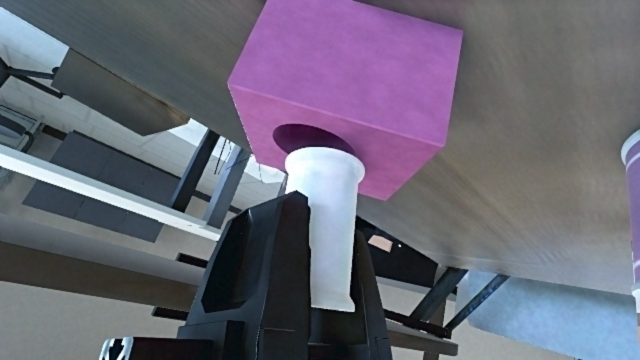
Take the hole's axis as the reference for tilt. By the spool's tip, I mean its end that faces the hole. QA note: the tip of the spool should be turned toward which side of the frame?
Right
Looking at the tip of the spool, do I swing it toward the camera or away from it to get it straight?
Toward
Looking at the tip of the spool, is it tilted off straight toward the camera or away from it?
Away
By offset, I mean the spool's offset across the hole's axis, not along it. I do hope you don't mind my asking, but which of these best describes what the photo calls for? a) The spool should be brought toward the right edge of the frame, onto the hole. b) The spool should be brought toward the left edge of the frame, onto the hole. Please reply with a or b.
b
